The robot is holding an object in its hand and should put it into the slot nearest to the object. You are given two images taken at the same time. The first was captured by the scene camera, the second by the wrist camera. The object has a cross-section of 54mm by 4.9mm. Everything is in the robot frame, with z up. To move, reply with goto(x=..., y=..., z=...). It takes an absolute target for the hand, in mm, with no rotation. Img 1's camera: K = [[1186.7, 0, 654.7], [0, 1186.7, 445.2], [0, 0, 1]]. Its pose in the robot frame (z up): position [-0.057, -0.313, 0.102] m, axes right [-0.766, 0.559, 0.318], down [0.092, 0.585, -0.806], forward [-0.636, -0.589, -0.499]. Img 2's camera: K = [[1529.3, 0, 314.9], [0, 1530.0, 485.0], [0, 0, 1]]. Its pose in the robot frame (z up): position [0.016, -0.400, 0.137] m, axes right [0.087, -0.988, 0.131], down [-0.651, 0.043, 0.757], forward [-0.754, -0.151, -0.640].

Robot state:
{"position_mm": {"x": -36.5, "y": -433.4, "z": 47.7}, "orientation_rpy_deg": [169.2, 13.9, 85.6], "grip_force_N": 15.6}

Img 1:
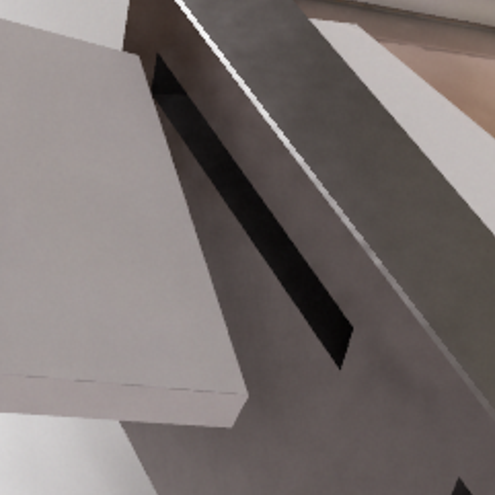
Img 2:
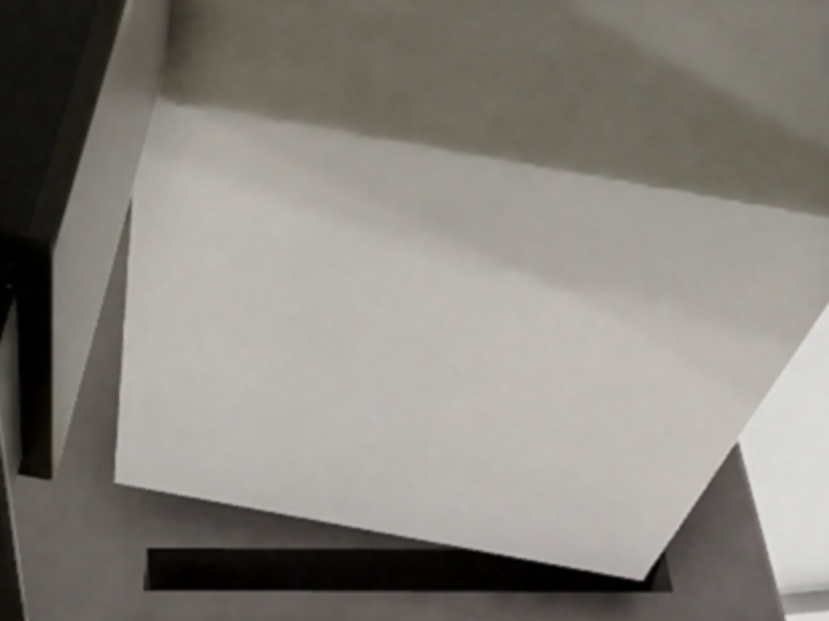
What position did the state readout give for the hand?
{"x": -36.5, "y": -433.4, "z": 47.7}

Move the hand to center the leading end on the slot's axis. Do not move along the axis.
goto(x=-36.3, y=-436.2, z=49.5)

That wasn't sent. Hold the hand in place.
goto(x=-36.5, y=-433.4, z=47.7)

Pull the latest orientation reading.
[169.2, 13.9, 85.6]
